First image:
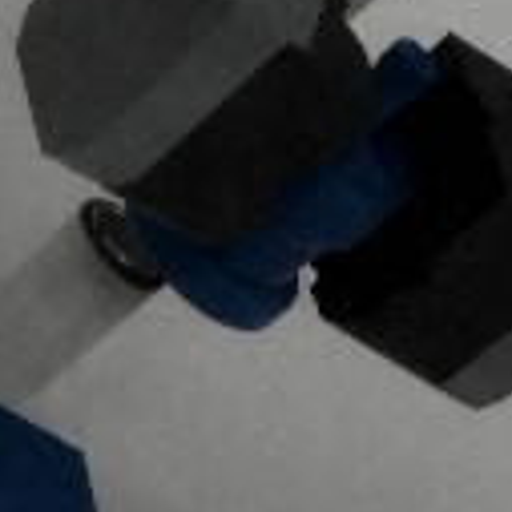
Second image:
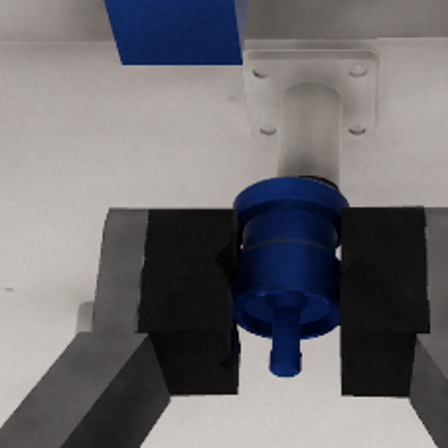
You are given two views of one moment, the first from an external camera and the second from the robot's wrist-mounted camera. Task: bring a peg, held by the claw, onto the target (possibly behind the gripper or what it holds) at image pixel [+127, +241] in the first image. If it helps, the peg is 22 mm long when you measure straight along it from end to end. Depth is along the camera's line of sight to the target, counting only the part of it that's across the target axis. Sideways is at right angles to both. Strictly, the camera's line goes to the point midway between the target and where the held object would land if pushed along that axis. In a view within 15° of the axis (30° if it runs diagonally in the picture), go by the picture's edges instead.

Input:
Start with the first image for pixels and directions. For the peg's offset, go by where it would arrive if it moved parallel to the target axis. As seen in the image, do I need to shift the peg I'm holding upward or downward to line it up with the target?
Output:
upward
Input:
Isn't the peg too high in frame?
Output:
No
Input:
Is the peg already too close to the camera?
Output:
Yes
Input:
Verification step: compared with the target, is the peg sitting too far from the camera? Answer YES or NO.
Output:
NO
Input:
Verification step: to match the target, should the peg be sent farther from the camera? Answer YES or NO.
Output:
YES
